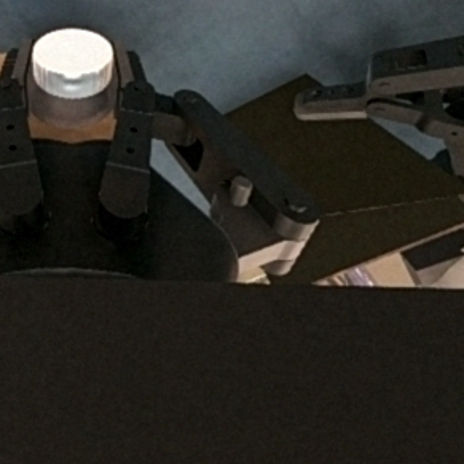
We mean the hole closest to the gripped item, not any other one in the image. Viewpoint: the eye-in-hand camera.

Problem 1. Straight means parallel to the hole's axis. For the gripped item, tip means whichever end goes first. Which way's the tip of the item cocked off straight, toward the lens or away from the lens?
Toward
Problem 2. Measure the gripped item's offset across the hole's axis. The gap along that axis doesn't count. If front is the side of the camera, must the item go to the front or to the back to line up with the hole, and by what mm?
To the back, 3.0 mm.
